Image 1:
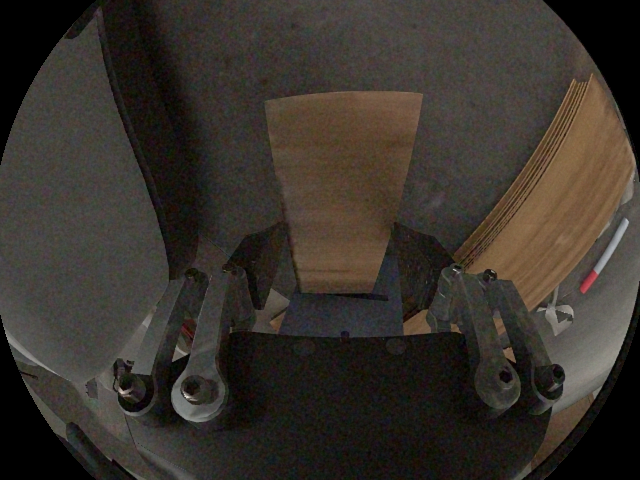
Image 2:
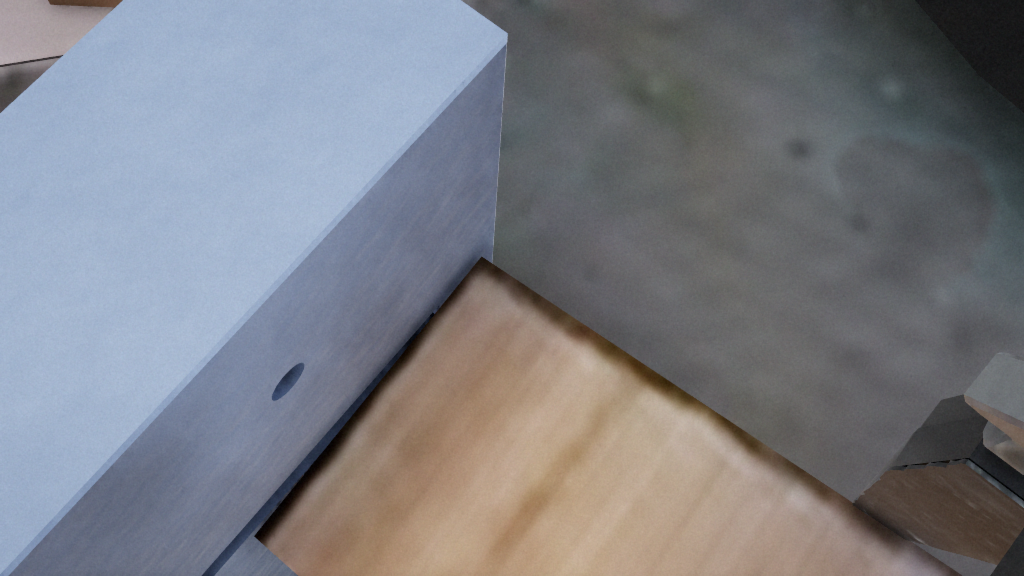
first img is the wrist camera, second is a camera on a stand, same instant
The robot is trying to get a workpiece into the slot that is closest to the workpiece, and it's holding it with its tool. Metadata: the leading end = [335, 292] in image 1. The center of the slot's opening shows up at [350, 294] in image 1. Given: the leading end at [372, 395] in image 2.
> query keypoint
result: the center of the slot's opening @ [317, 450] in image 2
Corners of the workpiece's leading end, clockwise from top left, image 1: [299, 290], [370, 291], [371, 294], [298, 293]
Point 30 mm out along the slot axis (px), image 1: [353, 268]
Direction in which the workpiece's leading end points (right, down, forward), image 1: [0.02, 0.66, 0.75]
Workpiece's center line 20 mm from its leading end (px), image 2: [455, 460]
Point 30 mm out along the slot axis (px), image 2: [451, 560]
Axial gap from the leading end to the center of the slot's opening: 1 mm
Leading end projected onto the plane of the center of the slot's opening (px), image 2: [366, 391]
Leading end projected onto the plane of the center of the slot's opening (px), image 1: [335, 294]

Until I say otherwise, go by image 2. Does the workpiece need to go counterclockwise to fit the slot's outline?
No

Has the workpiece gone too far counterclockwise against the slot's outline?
Yes

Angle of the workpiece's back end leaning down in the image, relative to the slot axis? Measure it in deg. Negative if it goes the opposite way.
0

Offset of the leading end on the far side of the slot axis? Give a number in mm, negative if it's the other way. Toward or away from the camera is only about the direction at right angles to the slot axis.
0

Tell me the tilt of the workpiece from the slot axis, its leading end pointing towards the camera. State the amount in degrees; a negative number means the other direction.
-14

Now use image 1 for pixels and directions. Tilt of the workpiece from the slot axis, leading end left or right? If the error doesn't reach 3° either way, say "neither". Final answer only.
neither

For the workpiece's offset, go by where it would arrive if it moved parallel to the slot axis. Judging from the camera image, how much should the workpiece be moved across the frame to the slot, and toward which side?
13 mm toward the right

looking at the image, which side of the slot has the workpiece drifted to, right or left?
left
